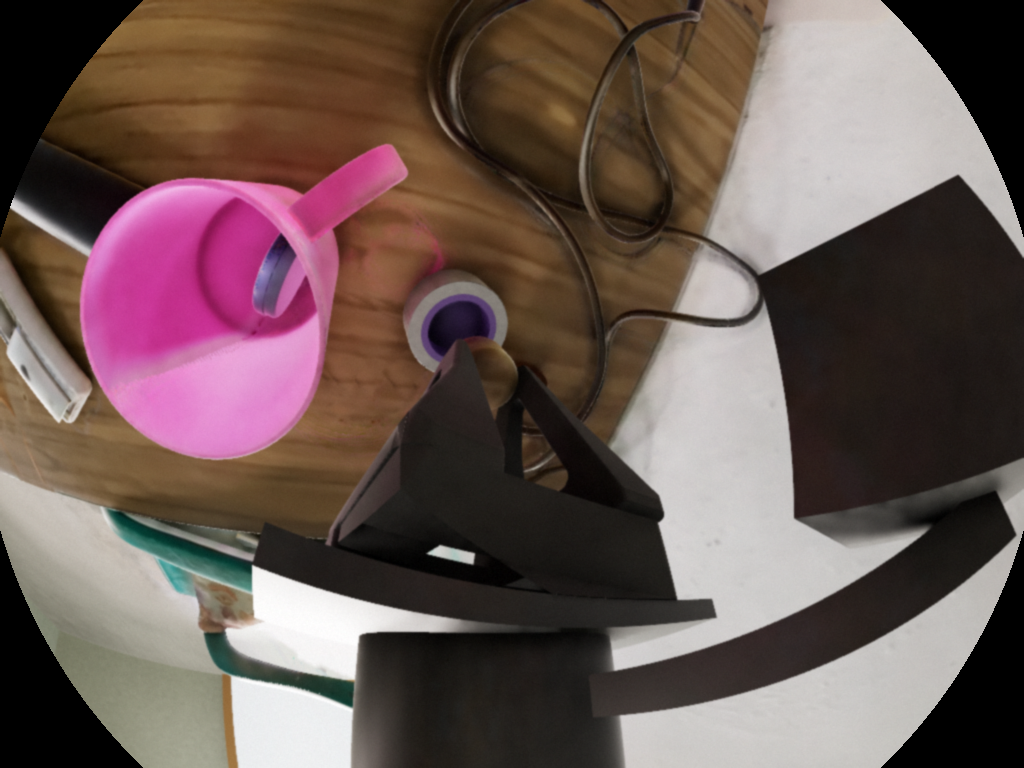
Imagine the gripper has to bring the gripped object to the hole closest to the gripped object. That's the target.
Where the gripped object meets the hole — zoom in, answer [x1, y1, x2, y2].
[360, 250, 550, 440]
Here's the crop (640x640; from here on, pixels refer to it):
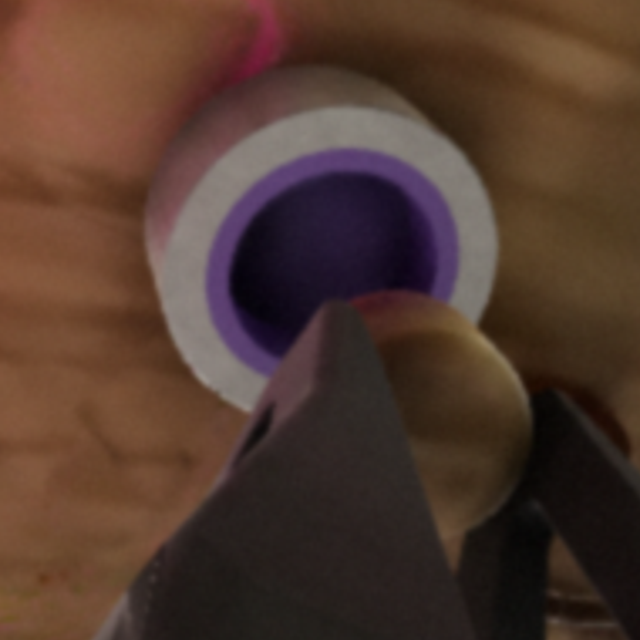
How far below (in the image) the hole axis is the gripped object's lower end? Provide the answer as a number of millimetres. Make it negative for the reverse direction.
+1.9
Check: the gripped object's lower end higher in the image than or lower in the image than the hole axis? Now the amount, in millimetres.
lower, 1.9 mm
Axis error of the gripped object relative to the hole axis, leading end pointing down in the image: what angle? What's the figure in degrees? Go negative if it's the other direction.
+12
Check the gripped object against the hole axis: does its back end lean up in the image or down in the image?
up
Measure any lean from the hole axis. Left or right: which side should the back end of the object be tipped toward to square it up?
Right
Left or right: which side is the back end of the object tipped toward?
Left
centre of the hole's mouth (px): [335, 272]
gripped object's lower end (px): [387, 390]
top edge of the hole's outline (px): [328, 170]
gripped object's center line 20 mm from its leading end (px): [424, 443]
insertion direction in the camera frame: [-0.36, -0.50, 0.79]
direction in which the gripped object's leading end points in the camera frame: [-0.30, -0.33, 0.90]
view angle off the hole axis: 27 deg
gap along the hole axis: 33.4 mm
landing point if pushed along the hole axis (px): [324, 286]
